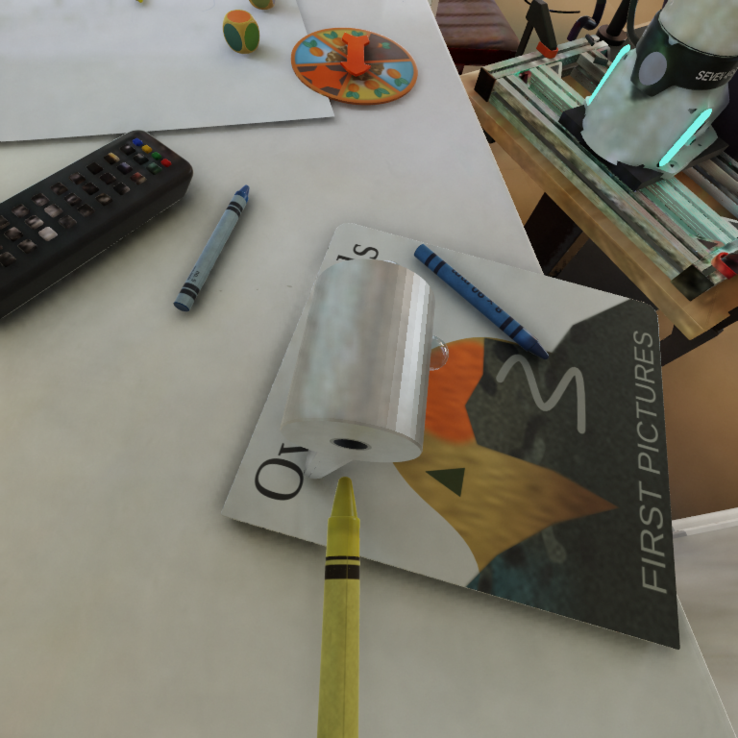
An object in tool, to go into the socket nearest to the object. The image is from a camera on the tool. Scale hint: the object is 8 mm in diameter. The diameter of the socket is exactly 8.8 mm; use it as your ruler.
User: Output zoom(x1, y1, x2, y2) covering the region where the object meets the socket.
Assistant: zoom(230, 420, 430, 620)
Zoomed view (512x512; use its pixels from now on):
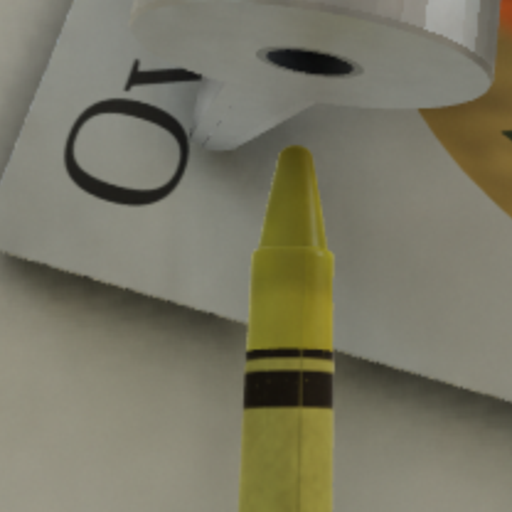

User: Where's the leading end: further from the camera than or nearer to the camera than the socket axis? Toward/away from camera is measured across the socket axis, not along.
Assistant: Further

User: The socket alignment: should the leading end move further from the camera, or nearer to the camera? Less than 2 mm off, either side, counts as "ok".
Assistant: Nearer

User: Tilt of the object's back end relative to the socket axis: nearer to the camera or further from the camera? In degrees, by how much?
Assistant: Nearer, 6°

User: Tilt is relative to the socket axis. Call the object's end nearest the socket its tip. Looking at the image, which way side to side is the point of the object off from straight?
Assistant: Left
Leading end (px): (295, 145)
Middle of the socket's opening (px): (309, 62)
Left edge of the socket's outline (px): (266, 55)
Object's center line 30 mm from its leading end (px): (285, 497)
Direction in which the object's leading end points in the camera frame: [0.00, -0.86, 0.51]
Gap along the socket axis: 7 mm
